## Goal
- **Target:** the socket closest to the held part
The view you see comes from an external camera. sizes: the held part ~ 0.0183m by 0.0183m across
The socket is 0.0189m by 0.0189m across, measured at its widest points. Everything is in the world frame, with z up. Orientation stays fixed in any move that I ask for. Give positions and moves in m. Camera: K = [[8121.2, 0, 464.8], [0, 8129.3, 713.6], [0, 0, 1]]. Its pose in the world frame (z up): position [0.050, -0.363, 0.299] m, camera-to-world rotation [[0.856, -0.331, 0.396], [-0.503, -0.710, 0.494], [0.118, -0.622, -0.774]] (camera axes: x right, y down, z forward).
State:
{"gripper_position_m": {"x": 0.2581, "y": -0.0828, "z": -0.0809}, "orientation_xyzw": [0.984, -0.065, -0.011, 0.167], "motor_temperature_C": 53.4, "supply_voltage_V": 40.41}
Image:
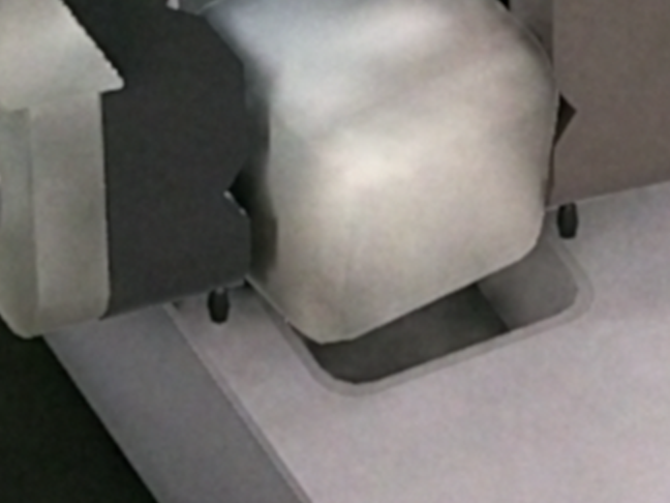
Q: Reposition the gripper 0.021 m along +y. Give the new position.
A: {"x": 0.2581, "y": -0.0618, "z": -0.0809}
